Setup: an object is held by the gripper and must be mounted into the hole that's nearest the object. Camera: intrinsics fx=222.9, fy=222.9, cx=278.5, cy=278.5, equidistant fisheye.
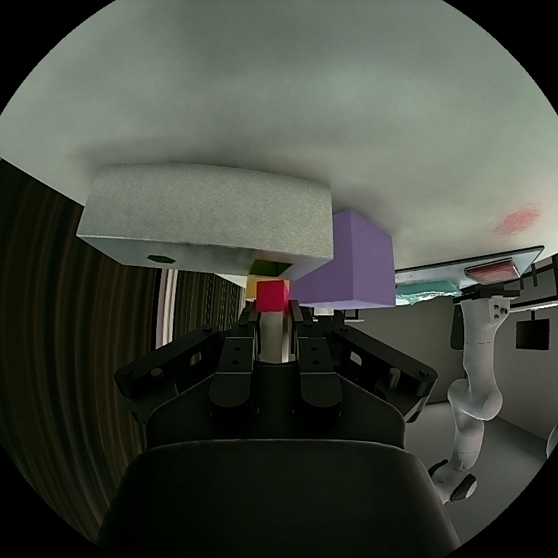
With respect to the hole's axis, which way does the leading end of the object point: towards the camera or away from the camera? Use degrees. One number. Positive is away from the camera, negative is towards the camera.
9

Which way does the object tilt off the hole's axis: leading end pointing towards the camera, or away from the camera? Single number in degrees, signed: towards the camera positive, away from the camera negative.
-9

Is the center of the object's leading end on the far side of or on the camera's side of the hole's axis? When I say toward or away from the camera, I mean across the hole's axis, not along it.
far side

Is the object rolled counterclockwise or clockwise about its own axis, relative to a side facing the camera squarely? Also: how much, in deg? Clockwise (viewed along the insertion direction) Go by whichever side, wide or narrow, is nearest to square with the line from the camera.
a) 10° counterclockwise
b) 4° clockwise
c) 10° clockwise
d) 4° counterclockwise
a

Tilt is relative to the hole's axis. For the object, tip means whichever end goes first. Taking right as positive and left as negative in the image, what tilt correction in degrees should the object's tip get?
3°

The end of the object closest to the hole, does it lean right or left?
It leans left.

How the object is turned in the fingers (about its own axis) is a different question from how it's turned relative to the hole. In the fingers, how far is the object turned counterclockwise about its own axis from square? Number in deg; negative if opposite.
10

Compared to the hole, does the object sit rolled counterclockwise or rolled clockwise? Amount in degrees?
counterclockwise, 23°

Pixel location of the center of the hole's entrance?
(268, 269)

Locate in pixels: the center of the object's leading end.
(275, 289)

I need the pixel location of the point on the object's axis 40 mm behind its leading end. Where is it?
(275, 346)

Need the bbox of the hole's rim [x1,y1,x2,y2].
[248, 260, 292, 277]

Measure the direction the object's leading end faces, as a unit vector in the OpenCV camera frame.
[-0.01, -0.94, 0.33]

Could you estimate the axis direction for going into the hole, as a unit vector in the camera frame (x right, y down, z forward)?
[0.05, -0.98, 0.19]

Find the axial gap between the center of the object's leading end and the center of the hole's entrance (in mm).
11.0 mm

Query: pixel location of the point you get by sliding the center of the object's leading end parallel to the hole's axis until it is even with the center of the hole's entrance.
(275, 273)
